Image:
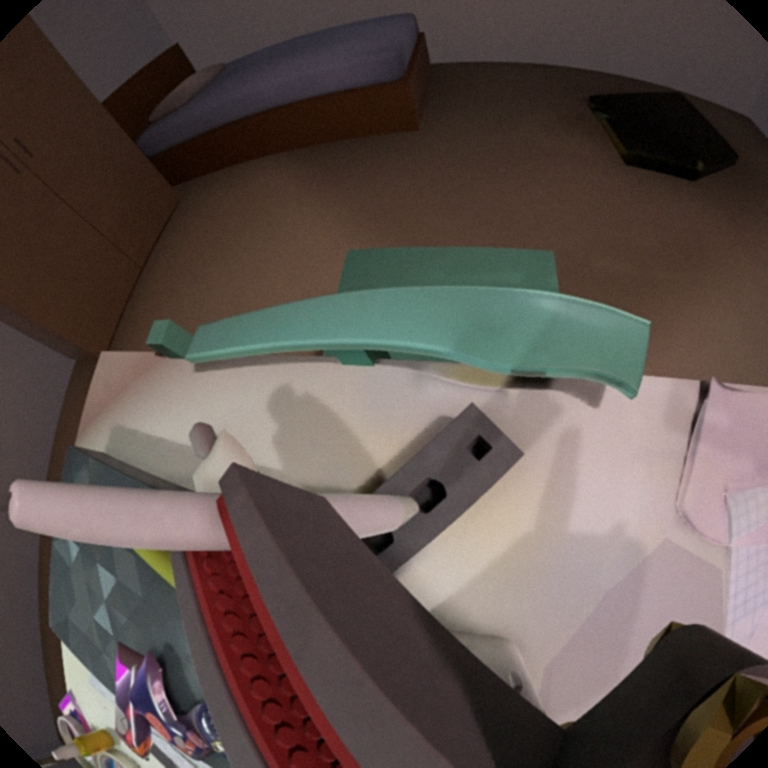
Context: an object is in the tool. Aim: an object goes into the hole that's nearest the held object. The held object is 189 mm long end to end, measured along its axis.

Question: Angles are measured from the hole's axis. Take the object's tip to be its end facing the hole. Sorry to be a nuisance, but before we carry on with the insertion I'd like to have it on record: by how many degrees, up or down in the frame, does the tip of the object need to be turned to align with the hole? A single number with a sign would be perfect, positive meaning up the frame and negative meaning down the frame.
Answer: -2°

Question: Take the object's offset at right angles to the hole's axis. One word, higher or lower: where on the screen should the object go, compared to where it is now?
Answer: higher

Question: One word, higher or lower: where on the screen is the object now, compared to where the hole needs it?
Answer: lower

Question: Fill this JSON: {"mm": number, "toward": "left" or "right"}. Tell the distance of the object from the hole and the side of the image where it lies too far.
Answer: {"mm": 7, "toward": "left"}

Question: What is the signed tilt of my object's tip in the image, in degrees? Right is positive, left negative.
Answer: 10°

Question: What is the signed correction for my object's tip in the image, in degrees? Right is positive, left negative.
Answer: -10°

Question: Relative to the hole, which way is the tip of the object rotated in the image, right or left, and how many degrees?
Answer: Right, 10 degrees
